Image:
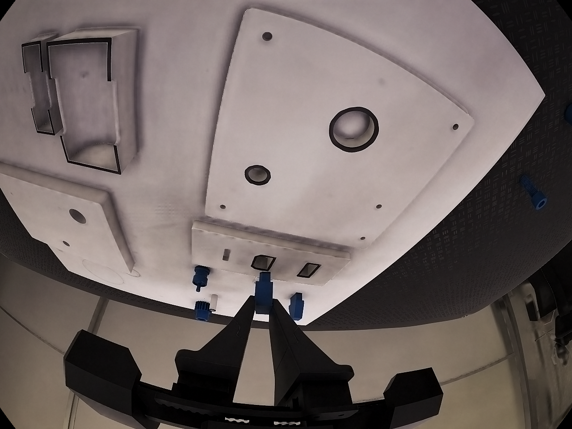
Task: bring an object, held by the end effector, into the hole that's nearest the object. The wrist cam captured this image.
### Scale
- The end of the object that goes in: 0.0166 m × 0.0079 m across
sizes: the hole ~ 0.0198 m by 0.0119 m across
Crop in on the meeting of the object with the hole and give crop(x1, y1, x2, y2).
crop(220, 230, 320, 330)
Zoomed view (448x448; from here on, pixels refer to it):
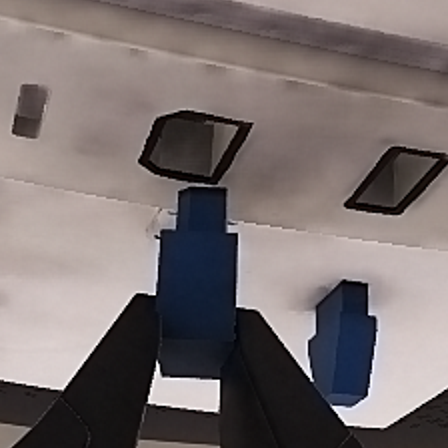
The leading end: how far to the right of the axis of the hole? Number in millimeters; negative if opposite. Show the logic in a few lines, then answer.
Leading end at (203, 208), hole at (191, 148)
Gap along the axis ≈ 8.2 mm
Pushed straight in, it lands at (206, 166)
Its miss has a component of 16.5 px to the right
Scale that way ≈ 5.91 px/mm
Offset = 16.5 / 5.91 = 2.8 mm
Answer: 2.8
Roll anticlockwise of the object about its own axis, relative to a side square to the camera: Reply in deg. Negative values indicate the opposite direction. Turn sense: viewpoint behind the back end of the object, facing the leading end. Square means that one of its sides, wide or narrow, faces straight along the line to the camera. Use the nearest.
3
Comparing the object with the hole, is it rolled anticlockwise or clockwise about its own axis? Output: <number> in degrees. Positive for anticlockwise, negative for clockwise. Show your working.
Across its leading end, its midline runs from (180, 207) to (227, 209)
Matched to the hole, that would run from (180, 205) to (226, 212)
So it's rolled about 16° anticlockwise
Answer: 16
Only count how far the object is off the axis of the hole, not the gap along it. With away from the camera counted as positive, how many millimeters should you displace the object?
-5.7 mm
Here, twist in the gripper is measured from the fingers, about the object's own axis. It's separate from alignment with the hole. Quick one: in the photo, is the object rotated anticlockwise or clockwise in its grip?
It's rotated anticlockwise in its grip.
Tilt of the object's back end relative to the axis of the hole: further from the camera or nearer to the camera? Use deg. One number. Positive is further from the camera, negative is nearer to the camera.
1
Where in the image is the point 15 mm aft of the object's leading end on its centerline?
(199, 292)
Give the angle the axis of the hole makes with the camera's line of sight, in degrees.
60°
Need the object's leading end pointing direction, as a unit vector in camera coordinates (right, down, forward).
[0.01, -0.76, 0.65]
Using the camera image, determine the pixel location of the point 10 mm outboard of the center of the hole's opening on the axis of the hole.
(187, 201)
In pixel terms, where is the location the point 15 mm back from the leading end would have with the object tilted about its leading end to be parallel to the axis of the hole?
(198, 291)
